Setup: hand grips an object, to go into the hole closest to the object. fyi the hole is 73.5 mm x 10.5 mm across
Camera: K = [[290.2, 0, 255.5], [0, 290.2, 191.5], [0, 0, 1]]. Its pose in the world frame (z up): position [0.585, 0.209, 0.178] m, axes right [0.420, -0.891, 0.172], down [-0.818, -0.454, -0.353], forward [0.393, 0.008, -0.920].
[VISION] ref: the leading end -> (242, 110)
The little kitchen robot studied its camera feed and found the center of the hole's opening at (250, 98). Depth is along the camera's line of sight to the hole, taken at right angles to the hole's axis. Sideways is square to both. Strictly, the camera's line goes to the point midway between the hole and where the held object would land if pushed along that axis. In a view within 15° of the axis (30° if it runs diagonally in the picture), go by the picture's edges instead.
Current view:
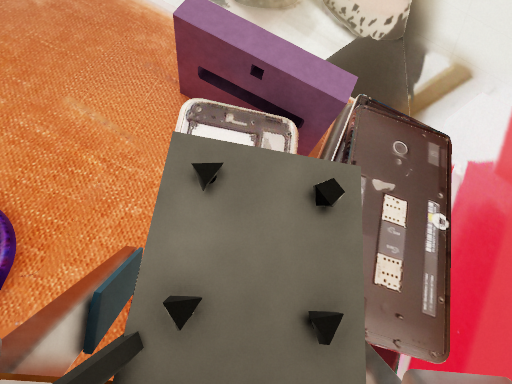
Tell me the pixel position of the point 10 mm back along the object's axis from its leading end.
(240, 124)

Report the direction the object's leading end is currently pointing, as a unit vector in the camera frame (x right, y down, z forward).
[0.13, -0.94, 0.32]

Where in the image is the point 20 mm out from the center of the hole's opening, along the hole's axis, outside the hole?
(235, 121)

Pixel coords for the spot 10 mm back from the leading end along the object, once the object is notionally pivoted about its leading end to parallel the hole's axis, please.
(235, 122)

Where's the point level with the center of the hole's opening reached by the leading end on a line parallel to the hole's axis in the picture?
(249, 100)

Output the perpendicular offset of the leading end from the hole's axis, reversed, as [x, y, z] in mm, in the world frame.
[0.0, -0.4, 2.1]

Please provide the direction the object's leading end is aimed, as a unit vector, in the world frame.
[0.95, 0.31, 0.06]

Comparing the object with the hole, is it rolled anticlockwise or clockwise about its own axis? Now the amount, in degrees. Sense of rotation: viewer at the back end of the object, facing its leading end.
1 degree clockwise

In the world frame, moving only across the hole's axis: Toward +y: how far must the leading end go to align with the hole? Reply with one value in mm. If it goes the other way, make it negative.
0

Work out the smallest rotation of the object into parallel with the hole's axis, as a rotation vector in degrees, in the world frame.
[0, 3, -18]

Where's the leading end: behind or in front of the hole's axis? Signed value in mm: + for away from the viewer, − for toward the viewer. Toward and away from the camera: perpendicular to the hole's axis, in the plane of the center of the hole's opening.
+2

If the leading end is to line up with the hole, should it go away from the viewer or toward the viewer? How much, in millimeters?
2 mm toward
